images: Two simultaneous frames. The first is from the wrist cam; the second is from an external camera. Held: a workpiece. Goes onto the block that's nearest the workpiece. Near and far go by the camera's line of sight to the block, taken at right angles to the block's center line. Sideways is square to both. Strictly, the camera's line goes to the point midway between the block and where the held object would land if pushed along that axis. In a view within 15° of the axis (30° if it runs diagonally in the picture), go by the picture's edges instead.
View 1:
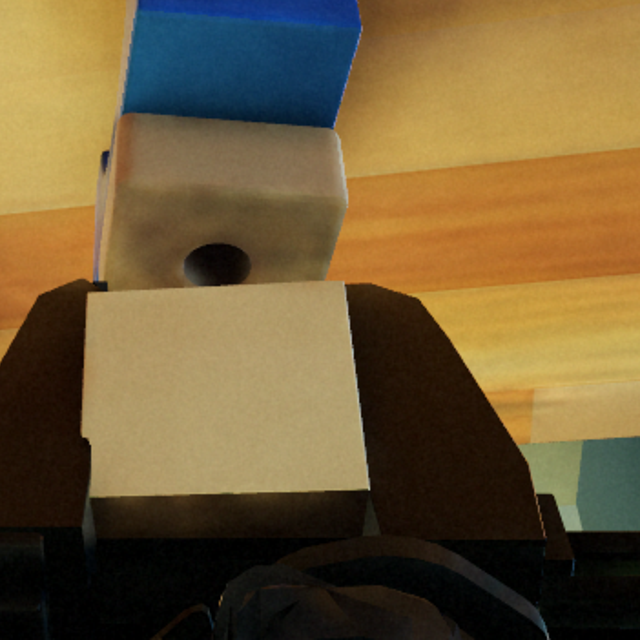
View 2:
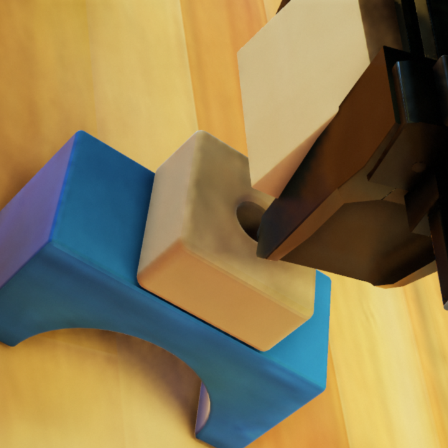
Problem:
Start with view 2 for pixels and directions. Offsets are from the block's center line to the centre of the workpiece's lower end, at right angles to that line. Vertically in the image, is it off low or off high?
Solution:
High

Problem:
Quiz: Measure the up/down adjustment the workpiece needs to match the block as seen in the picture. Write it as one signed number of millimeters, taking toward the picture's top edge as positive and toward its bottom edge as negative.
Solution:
-3.2 mm

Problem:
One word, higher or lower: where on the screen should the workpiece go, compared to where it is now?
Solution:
lower

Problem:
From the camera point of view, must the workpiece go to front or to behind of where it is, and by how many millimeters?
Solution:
To behind, 2.9 mm

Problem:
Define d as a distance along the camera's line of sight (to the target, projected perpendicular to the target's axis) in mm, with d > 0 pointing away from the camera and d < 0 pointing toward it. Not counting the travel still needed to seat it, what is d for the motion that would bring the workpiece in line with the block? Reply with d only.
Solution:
2.9

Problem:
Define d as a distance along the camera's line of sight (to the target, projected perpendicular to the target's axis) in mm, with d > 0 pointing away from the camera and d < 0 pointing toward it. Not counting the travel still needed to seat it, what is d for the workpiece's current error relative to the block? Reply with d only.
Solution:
-2.9

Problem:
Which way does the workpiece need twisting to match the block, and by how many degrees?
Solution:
Clockwise, 11.5°
